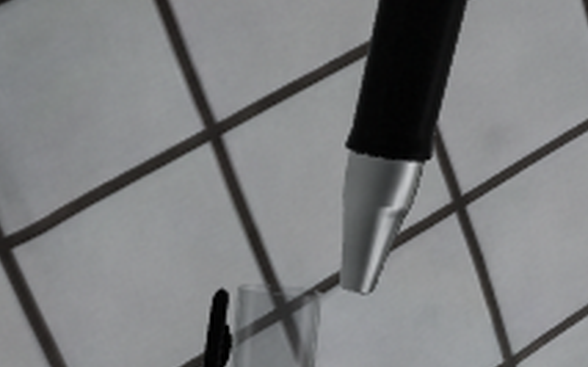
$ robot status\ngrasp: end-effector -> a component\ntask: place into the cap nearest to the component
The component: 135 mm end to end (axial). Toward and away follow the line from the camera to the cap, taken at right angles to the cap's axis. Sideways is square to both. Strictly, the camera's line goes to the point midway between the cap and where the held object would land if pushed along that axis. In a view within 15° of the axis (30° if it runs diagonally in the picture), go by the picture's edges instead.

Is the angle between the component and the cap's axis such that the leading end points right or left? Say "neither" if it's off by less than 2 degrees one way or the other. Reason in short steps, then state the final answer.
Leading end at [356, 290]
20 mm back along its center line: [397, 109]
If it were straight, that would be at [374, 108]
The difference has a component of 21.4 px right
At about 10.17 px/mm, that's 21.4 / 10.17 = 2.1 mm
Its rear end leans asin(2.1 / 20) = 6° that way, so its leading end points left
=> Left
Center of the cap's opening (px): [279, 289]
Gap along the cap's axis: 1.4 mm
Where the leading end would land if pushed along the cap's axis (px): [354, 302]
